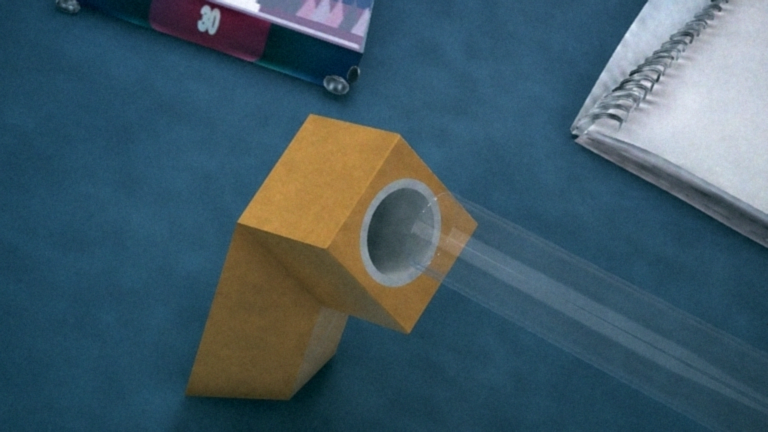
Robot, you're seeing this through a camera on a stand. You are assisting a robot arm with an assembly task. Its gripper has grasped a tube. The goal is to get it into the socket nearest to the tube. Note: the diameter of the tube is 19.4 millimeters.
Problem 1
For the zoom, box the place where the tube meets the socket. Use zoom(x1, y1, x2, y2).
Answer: zoom(280, 30, 660, 410)
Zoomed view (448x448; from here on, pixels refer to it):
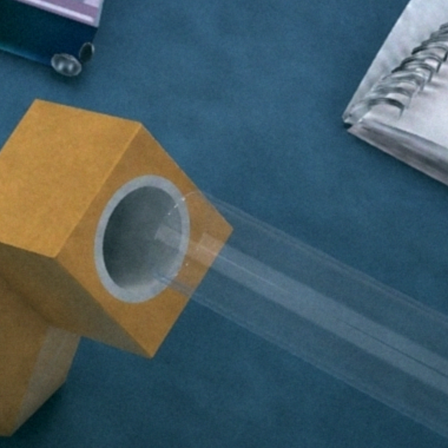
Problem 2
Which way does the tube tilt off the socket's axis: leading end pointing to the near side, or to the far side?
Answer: Near side
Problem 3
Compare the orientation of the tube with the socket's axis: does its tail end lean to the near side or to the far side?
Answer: Far side
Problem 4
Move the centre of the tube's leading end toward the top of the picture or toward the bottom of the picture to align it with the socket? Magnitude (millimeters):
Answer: Down, 2.7 mm
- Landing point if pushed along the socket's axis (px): (158, 229)
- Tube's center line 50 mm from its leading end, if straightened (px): (372, 287)
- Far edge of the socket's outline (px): (179, 249)
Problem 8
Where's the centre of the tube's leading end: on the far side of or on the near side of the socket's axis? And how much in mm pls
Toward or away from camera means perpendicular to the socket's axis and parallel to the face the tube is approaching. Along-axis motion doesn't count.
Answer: Far side, 3.3 mm
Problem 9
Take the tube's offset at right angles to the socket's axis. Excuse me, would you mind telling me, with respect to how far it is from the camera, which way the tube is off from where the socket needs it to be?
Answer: Too far from the camera
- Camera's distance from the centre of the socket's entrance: 44.4 cm
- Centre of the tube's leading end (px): (178, 234)
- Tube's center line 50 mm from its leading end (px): (393, 348)
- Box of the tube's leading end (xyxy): [147, 189, 209, 279]
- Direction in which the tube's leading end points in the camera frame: [-0.78, -0.41, 0.47]
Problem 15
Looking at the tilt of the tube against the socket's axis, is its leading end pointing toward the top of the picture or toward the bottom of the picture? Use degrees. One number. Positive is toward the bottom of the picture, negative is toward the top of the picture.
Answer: -11
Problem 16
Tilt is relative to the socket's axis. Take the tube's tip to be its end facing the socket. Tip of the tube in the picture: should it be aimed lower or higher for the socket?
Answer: lower
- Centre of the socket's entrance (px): (142, 239)
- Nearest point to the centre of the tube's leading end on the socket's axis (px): (163, 244)
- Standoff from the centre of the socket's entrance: 5.8 mm
